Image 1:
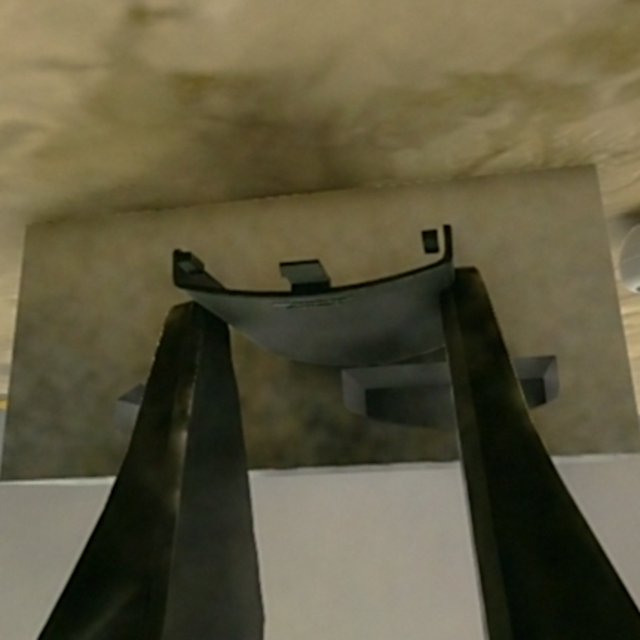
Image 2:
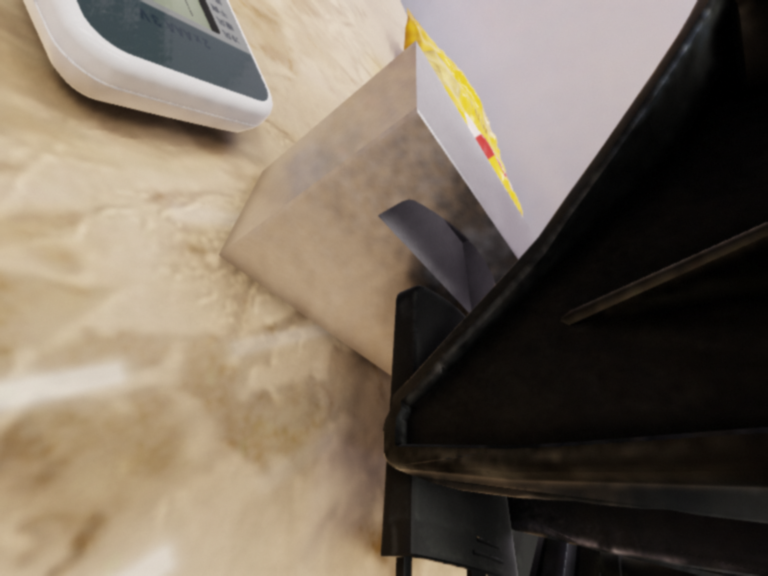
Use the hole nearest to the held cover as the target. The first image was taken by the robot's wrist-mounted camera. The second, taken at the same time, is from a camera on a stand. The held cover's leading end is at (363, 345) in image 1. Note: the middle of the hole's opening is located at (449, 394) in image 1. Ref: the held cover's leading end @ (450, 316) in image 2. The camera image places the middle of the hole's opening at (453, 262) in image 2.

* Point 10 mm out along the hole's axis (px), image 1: (447, 387)
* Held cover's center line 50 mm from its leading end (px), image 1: (317, 280)
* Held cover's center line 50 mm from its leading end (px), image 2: (465, 530)
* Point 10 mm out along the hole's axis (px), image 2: (457, 293)
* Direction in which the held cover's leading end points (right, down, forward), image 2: [0.07, -0.73, 0.68]
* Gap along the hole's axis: 1 mm
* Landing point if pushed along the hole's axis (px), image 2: (449, 312)
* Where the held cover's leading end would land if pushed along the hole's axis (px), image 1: (364, 346)
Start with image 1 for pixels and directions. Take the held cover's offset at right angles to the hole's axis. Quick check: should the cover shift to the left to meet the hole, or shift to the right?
It should shift to the right.
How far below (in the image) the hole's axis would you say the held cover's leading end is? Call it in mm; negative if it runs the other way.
-10
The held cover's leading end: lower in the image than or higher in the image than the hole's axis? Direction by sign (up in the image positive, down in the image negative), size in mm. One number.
+10
